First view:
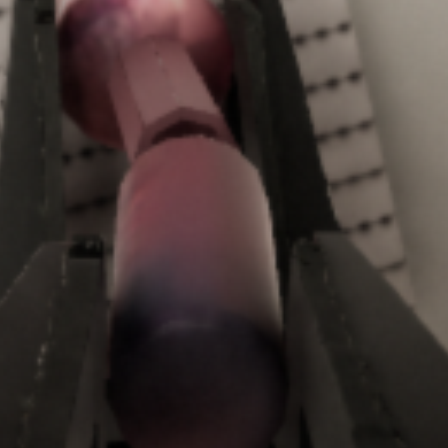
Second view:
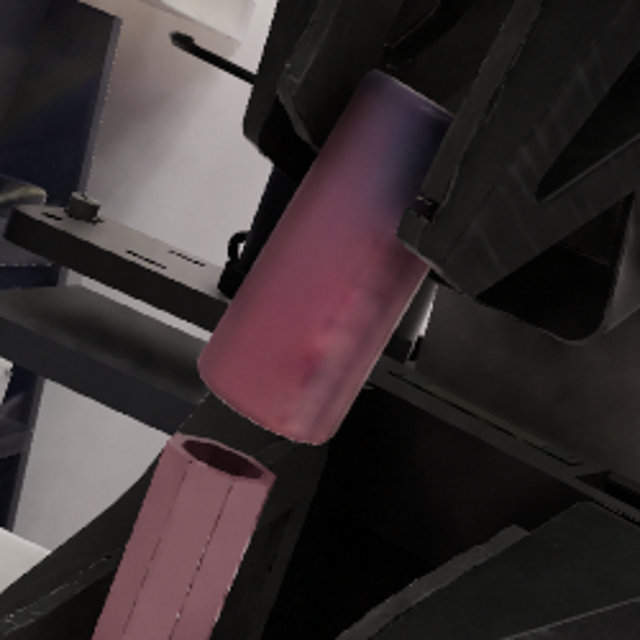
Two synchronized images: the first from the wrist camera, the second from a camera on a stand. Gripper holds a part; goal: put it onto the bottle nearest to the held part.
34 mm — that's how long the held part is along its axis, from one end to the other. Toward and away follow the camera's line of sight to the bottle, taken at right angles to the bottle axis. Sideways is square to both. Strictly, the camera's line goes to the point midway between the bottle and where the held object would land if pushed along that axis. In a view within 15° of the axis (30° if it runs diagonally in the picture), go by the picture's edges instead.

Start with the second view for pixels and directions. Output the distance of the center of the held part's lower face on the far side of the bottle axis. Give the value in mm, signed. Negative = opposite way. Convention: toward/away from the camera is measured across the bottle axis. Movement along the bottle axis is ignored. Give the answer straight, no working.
2

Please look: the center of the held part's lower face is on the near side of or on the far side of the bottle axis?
far side

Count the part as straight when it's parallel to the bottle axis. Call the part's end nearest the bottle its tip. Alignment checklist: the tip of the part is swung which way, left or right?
left

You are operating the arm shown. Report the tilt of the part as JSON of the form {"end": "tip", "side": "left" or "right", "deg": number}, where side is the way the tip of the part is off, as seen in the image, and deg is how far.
{"end": "tip", "side": "left", "deg": 8.5}

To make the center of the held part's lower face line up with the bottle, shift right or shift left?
left

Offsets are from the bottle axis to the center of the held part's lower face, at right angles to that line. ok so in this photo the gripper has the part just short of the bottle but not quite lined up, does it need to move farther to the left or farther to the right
farther to the left

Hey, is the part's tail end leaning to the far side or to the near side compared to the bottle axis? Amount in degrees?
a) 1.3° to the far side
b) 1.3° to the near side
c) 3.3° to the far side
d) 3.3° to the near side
d

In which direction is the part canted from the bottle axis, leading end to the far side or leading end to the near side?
far side
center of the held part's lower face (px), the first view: [192, 205]
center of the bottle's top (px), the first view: [186, 159]
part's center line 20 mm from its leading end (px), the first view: [195, 306]
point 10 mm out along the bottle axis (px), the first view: [202, 196]
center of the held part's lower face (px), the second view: [261, 405]
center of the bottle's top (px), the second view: [222, 458]
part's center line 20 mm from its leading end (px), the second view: [361, 234]
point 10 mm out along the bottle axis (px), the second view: [257, 369]
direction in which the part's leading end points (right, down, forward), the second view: [-0.49, 0.78, 0.38]
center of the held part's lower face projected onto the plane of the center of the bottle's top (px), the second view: [240, 460]
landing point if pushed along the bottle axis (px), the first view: [182, 181]
